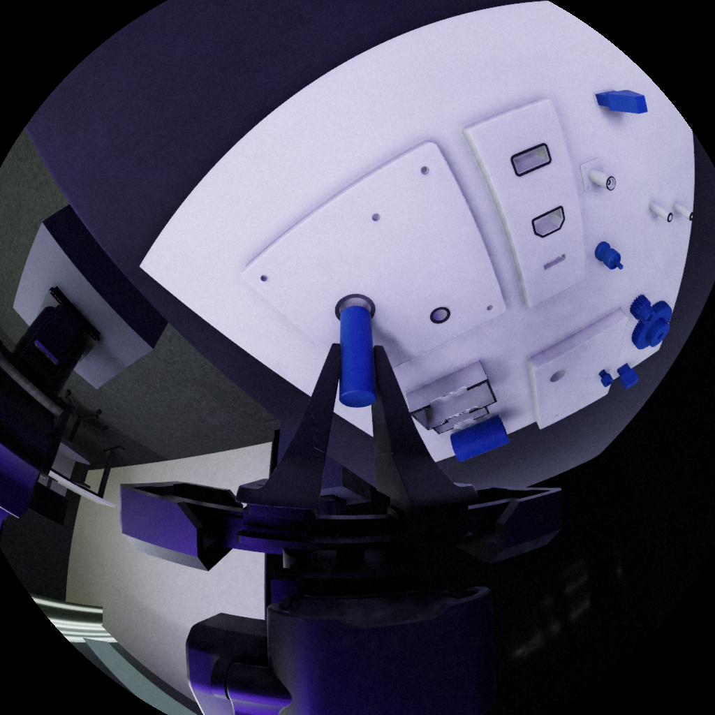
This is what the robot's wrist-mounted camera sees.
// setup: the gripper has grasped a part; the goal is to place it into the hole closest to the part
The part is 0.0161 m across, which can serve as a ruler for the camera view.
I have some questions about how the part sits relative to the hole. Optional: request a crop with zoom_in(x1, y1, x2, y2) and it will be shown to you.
zoom_in(250, 290, 410, 450)
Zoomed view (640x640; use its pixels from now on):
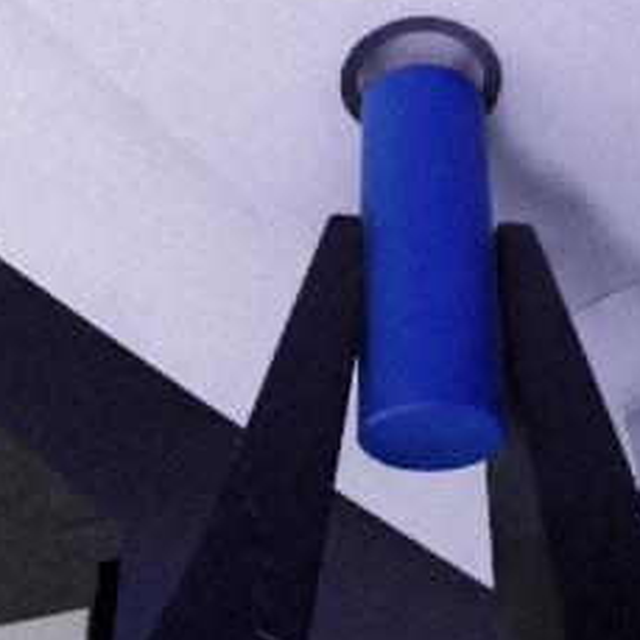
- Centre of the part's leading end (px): [423, 105]
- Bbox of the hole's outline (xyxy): [357, 31, 484, 132]
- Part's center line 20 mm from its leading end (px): [426, 224]
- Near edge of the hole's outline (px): [416, 31]
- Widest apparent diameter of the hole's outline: 127 px
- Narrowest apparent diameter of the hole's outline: 100 px
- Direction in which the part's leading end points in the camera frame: [-0.02, -0.82, 0.58]
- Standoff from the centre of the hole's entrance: 4 mm
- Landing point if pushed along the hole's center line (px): [421, 84]
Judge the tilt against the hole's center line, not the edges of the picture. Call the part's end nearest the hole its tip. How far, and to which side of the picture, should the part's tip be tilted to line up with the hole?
3° to the left
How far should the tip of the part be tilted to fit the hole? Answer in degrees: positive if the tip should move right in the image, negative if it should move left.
-3°
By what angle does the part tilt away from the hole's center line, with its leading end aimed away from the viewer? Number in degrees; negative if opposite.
-7
